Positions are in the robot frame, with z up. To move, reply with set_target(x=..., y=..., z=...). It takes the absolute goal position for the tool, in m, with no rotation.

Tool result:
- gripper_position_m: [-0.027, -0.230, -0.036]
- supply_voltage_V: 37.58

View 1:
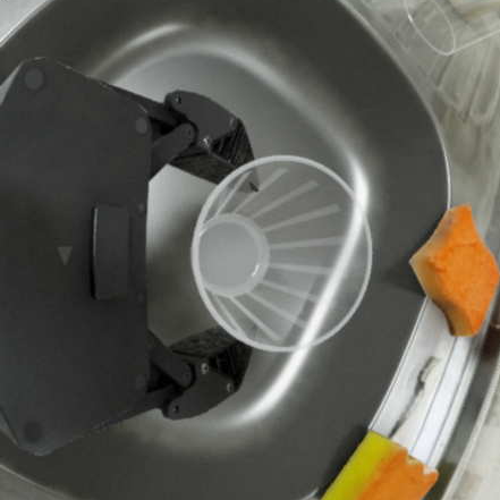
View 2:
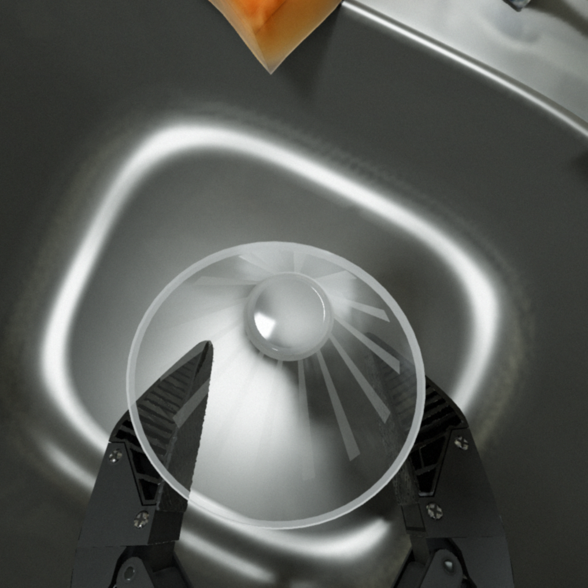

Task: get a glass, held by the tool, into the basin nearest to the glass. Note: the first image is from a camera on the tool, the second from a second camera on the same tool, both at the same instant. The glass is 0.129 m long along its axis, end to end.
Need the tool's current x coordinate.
-0.027 m

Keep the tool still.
set_target(x=-0.027, y=-0.230, z=-0.036)
